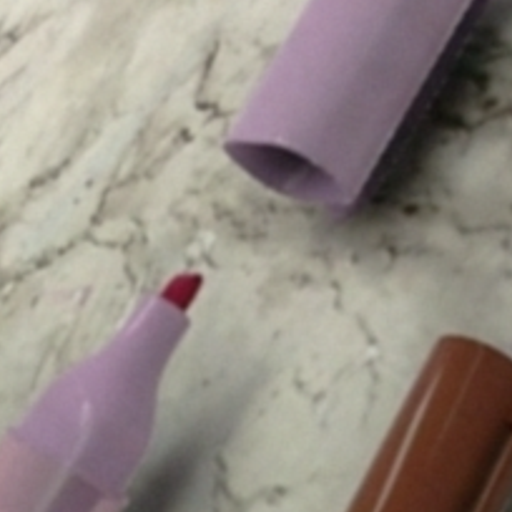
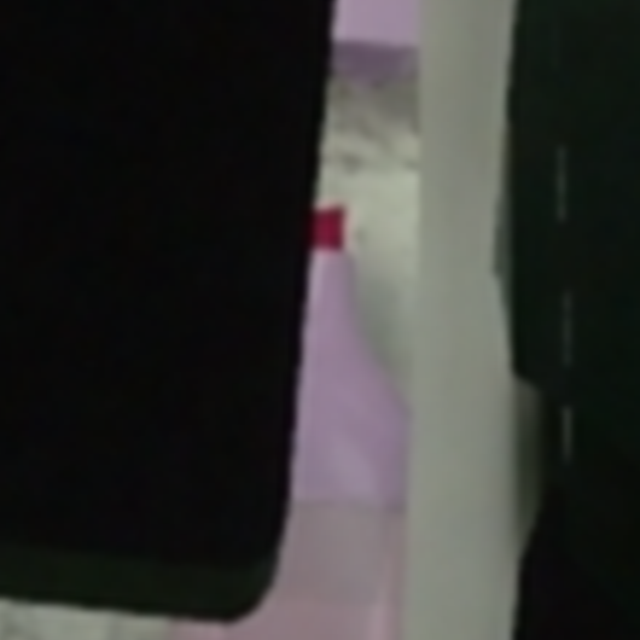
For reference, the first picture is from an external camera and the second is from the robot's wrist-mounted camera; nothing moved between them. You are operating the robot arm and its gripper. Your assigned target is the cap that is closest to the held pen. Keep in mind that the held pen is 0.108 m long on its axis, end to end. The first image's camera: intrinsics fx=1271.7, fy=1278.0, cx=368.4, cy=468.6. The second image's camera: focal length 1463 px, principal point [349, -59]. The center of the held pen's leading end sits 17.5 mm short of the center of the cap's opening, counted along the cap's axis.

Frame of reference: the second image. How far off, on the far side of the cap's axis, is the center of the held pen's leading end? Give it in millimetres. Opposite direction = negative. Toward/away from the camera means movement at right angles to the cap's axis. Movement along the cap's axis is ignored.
-2.4
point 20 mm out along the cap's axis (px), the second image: [363, 232]
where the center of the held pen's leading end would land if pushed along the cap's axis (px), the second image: [338, 52]
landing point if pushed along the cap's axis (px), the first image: [259, 163]
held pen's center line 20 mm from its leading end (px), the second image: [314, 389]
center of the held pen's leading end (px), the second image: [328, 203]
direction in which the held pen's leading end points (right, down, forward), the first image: [0.53, -0.84, 0.14]

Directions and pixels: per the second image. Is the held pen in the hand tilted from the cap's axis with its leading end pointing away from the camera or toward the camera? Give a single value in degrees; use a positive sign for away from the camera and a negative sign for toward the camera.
3.1

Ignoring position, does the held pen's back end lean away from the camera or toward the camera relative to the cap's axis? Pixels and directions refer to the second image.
toward
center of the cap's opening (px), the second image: [374, 60]
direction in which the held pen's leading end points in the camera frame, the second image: [0.07, -0.91, 0.40]

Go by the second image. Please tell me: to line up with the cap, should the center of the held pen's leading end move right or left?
right

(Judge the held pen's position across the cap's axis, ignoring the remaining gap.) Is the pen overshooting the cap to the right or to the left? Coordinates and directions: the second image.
left
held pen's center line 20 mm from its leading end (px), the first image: [112, 396]
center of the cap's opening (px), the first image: [286, 173]
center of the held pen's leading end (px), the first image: [194, 272]
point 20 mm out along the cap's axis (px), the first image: [211, 300]

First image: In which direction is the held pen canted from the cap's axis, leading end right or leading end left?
right
